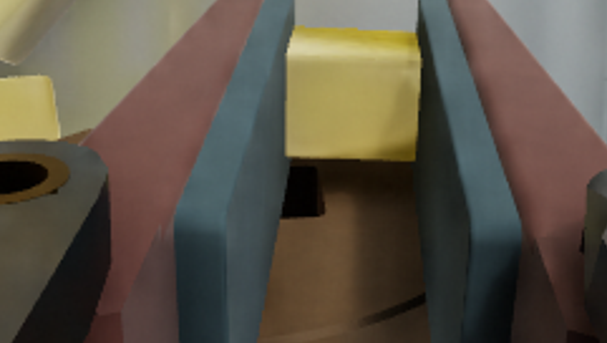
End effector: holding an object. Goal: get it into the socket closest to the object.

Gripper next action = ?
Swing the object's back end 5 degrees left, pivoting on its leading end. Shift the object 13 mm left and 2 mm toward the camera. Then push it straight in.
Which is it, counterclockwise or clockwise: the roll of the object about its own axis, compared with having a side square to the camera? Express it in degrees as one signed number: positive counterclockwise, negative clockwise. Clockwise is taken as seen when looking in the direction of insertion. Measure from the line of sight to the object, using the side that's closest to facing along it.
7
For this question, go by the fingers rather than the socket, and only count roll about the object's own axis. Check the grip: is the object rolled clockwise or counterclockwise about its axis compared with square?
counterclockwise
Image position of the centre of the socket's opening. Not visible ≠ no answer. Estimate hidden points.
x=229, y=193
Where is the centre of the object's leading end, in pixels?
x=342, y=140
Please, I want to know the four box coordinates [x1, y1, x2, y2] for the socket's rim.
[129, 165, 327, 227]
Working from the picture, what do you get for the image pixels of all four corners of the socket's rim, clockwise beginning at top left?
x=142, y=173, x=316, y=165, x=327, y=216, x=129, y=227
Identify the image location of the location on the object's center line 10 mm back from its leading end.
x=348, y=57
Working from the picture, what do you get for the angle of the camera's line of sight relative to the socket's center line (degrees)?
66 degrees
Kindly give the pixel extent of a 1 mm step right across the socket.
8.8
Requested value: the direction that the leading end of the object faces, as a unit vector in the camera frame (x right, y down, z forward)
[-0.08, 0.93, 0.37]
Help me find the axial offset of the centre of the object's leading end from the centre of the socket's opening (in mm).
5 mm
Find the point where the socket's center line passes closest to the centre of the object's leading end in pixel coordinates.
x=227, y=151
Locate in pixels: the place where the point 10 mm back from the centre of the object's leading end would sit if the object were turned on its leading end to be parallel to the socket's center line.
x=341, y=57
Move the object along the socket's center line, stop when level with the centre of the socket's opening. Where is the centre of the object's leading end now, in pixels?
x=342, y=181
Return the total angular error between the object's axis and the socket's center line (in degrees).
5 degrees
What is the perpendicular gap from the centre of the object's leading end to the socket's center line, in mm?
13 mm
